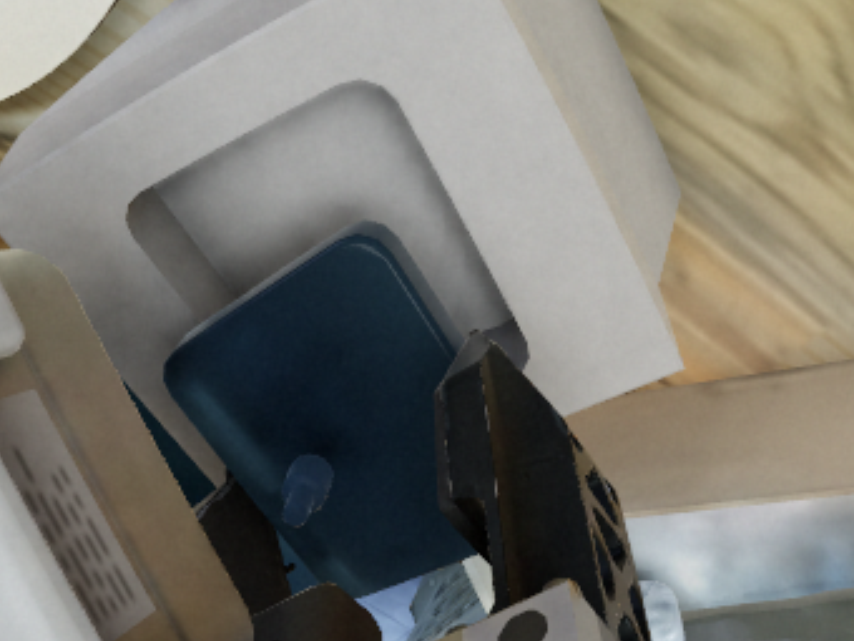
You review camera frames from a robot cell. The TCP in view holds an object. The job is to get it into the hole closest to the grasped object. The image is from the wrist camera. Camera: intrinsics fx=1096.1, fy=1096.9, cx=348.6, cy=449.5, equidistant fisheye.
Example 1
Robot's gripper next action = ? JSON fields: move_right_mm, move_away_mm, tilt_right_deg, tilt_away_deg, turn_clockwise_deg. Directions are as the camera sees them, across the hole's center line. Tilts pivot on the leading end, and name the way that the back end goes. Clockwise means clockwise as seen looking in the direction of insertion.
{"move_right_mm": -6.7, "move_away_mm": -19.1, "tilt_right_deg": 7, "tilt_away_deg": 15, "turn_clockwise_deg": 7}
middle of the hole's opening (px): [338, 286]
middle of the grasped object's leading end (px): [367, 416]
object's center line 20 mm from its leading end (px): [349, 468]
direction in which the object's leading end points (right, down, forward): [0.16, -0.44, 0.89]
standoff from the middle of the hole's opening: 11 mm
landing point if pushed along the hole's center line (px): [369, 376]
